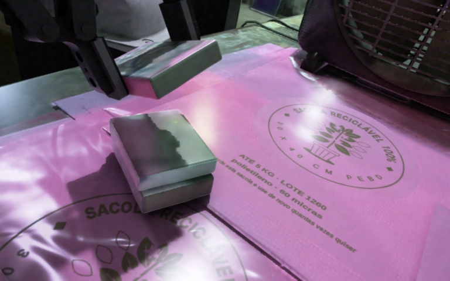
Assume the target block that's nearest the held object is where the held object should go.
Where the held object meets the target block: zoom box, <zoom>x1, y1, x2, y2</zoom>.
<zoom>0, 0, 270, 270</zoom>
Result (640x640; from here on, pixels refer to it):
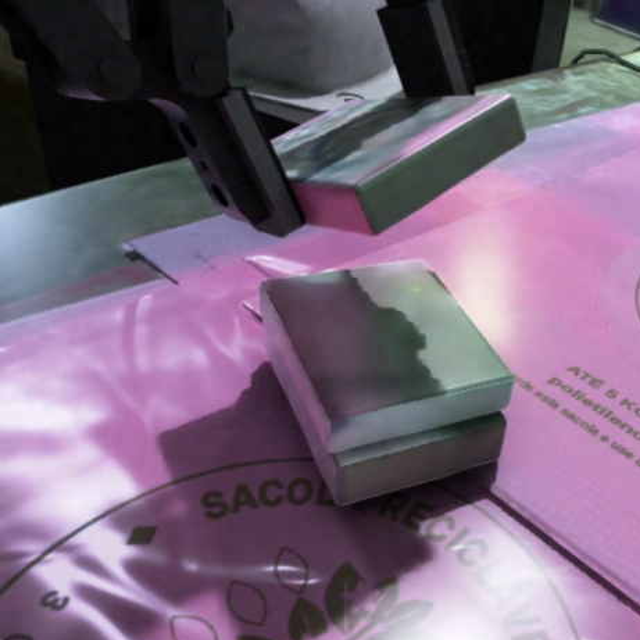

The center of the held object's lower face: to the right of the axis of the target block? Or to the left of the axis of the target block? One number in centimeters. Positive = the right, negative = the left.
-0.7

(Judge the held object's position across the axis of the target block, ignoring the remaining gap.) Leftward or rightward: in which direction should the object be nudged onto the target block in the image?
Rightward

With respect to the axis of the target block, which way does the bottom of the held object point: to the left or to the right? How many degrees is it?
27° right

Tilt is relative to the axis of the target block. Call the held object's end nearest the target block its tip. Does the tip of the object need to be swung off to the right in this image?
No.

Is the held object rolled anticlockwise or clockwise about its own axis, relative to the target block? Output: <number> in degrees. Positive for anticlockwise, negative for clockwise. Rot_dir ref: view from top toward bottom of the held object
16

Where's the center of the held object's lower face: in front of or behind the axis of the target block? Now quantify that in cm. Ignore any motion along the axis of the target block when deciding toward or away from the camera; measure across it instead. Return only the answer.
0.7 cm behind

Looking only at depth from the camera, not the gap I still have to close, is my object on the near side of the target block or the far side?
It's on the far side.

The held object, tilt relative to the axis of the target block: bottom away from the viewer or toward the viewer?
toward
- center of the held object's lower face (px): (371, 179)
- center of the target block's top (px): (384, 325)
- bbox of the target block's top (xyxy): [256, 255, 519, 421]
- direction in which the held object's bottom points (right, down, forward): [0.28, 0.81, 0.51]
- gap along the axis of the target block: 4.7 cm
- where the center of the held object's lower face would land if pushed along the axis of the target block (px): (361, 310)
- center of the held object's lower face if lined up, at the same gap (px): (396, 194)
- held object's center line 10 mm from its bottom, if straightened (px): (373, 147)
